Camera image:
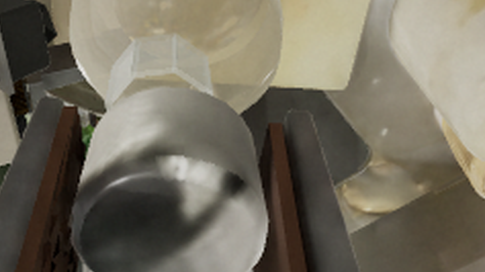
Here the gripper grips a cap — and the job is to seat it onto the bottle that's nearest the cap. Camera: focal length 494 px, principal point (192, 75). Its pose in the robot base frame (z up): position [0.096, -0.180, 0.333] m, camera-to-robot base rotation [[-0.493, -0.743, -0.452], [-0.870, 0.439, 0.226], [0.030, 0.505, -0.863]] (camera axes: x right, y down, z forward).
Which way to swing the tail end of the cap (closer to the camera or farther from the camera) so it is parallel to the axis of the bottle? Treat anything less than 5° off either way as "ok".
ok
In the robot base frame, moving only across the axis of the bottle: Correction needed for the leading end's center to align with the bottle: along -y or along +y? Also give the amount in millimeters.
3.9 mm +y
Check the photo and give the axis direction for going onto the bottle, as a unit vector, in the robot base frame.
[0.00, 0.00, -1.00]
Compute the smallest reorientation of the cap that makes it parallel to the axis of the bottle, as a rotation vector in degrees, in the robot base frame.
[1, -1, 0]
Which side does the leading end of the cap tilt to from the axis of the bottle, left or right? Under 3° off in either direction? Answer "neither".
neither
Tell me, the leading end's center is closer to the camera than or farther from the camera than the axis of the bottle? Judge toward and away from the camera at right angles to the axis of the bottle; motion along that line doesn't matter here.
Closer
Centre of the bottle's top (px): (160, 115)
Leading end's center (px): (172, 157)
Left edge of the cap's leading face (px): (89, 155)
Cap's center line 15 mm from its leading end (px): (170, 219)
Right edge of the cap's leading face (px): (254, 160)
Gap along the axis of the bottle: 18.0 mm
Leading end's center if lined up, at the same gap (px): (158, 171)
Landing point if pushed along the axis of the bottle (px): (172, 102)
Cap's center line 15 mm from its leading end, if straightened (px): (172, 220)
